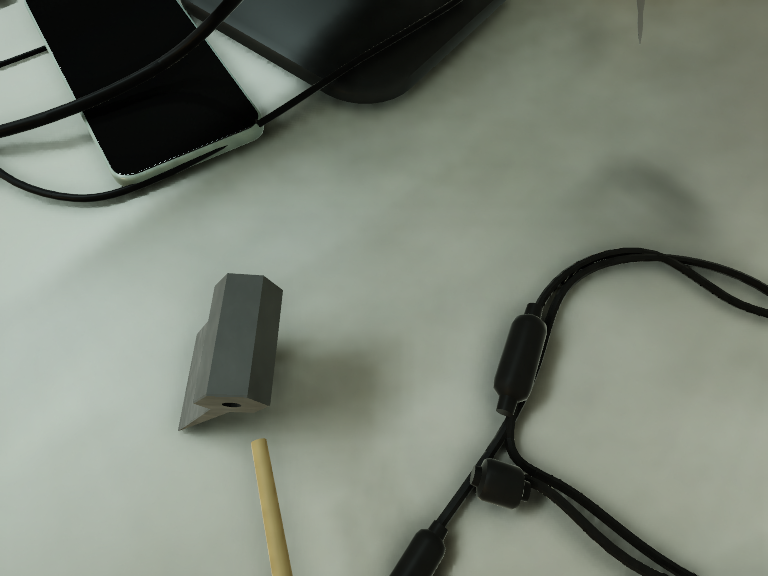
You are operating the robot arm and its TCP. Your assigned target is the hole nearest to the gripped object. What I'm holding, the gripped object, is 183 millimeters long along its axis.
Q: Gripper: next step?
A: Swing the gripped object's rear end 16° left and 11° away from the camera, pivoting on its leading end. Move the gripped object 9 mm left and 2 mm towards the camera. Then slide it straight in.
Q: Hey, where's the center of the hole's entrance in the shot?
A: [231, 404]
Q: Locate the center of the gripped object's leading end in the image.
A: [258, 441]
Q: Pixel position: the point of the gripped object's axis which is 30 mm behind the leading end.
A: [279, 557]
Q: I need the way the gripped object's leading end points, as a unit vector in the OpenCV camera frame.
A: [-0.31, -0.79, 0.52]
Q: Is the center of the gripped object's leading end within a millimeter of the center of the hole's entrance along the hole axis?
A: no
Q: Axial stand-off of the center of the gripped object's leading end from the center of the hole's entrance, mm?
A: 9 mm
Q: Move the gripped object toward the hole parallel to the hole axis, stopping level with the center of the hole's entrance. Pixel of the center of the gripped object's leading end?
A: [262, 408]
